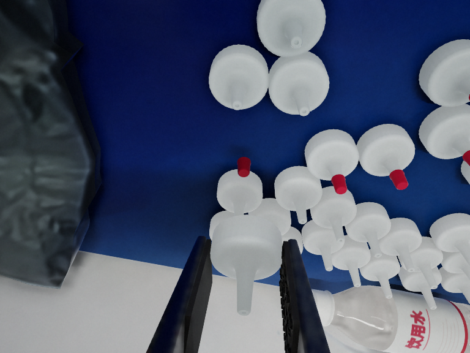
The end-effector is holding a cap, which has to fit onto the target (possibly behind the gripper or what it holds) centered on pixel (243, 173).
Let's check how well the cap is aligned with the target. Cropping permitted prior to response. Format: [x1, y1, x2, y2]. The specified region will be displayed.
[170, 120, 360, 310]
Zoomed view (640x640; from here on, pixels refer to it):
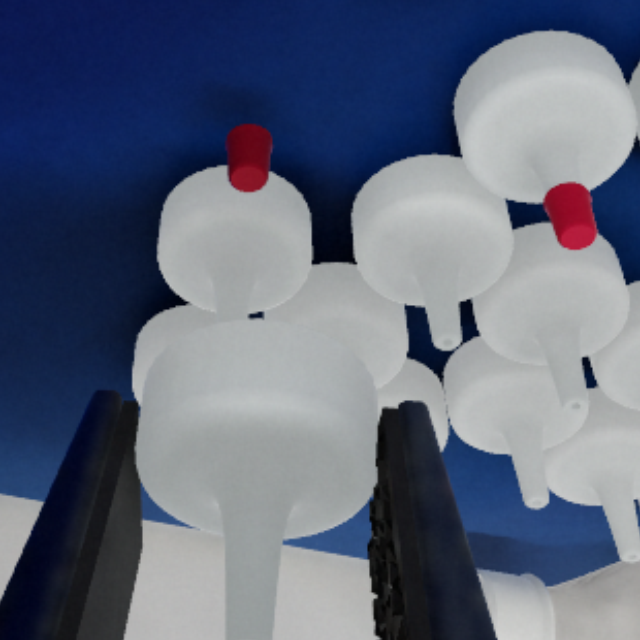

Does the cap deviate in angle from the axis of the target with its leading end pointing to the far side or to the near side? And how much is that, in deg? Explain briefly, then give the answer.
Leading end at (260, 397)
30 mm back along its center line: (251, 591)
If it were straight, that would be at (257, 592)
The difference has a component of 0.8 px to the near side
At about 4.28 px/mm, that's 0.8 / 4.28 = 0.2 mm
Its rear end leans asin(0.2 / 30) = 0° that way
So: 0°

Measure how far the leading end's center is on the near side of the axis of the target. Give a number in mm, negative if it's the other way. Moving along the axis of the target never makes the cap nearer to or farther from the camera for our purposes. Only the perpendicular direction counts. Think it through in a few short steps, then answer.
Leading end at (260, 397), target at (248, 179)
Gap along the axis ≈ 42.3 mm
Pushed straight on, it lands at (262, 200)
Its miss has a component of 20.6 px to the far side
Scale that way ≈ 4.47 px/mm
Offset = 20.6 / 4.47 = 4.6 mm
So: -4.6

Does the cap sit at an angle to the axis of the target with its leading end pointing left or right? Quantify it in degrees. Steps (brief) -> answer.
Leading end at (260, 397)
30 mm back along its center line: (251, 591)
If it were straight, that would be at (257, 592)
The difference has a component of 6.3 px left
At about 8.2 px/mm, that's 6.3 / 8.2 = 0.8 mm
Its rear end leans asin(0.8 / 30) = 2° that way, so its leading end points right
So: 2° right
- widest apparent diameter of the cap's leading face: 233 px
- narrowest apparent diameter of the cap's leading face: 149 px
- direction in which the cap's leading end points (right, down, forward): [0.06, -0.65, 0.76]
